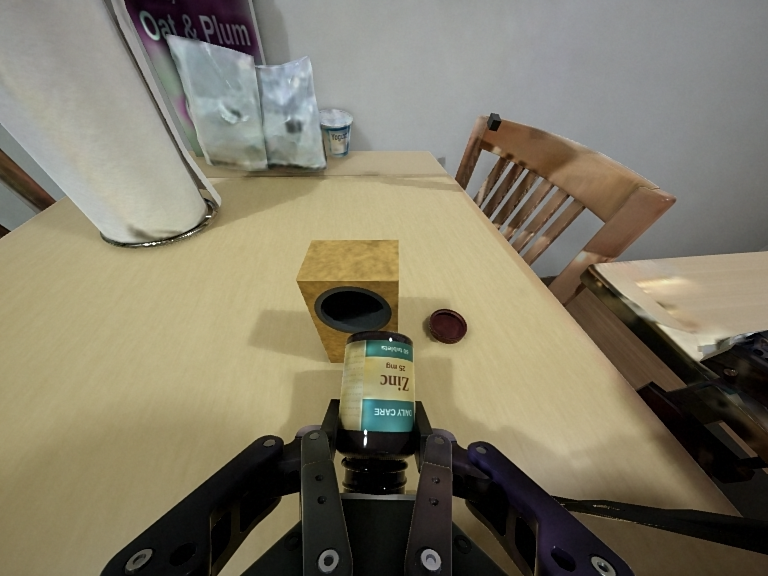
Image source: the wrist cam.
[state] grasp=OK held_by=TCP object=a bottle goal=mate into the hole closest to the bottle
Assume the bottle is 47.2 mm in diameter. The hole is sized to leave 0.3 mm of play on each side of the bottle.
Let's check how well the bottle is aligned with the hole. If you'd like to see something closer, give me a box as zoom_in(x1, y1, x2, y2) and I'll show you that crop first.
zoom_in(280, 206, 650, 576)
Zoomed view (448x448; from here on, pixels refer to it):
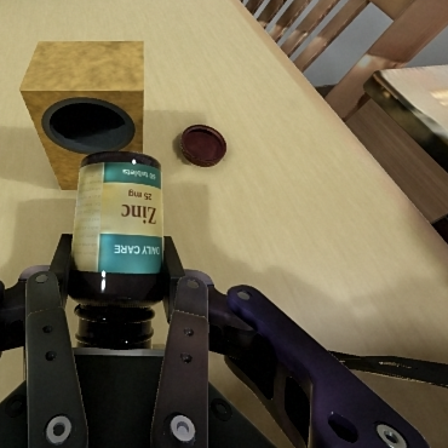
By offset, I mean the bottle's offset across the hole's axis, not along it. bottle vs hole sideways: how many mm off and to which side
21 mm, right
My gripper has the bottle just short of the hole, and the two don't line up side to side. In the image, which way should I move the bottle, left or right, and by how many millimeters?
Left, 21 mm
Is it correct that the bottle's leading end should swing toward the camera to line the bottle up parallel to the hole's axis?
No
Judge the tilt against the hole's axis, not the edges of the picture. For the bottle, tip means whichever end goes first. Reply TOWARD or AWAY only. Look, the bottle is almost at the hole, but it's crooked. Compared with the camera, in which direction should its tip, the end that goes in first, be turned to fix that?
AWAY
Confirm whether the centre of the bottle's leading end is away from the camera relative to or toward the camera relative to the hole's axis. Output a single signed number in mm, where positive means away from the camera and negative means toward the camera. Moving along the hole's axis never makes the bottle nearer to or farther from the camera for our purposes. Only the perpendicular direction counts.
4
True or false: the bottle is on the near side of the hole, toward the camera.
False
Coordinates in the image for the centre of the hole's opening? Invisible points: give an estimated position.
(88, 129)
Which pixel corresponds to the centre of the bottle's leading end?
(121, 161)
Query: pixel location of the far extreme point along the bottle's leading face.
(117, 170)
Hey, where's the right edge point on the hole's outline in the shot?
(127, 133)
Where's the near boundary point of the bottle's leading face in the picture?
(125, 149)
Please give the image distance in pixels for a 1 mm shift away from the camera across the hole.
1.0
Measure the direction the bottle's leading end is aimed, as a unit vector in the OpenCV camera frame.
[0.03, -0.88, 0.47]
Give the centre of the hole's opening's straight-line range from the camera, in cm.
18.2 cm
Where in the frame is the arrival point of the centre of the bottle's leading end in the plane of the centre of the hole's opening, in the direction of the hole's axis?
(122, 136)
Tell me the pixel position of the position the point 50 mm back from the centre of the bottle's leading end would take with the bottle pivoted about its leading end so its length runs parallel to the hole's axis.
(116, 254)
